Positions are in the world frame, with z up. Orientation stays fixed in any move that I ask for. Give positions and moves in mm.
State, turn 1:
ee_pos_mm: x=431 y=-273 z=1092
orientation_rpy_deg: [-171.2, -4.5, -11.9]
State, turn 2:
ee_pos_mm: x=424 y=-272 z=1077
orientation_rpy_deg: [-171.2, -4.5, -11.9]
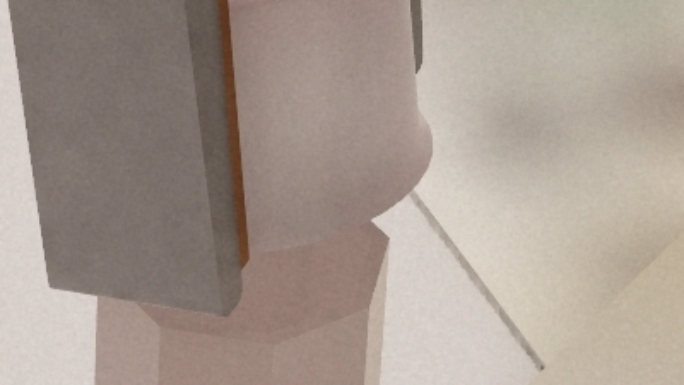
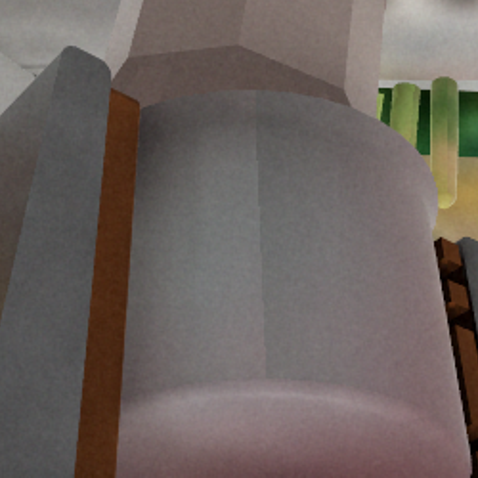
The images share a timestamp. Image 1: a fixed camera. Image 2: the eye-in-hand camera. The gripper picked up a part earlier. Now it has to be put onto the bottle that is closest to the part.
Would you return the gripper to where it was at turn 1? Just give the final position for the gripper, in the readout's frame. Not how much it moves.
x=431 y=-273 z=1092
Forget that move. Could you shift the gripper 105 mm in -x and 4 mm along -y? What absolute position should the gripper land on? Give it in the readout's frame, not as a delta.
x=319 y=-276 z=1077
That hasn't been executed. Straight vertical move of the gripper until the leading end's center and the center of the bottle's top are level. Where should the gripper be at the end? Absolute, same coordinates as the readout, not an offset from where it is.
x=424 y=-272 z=1069
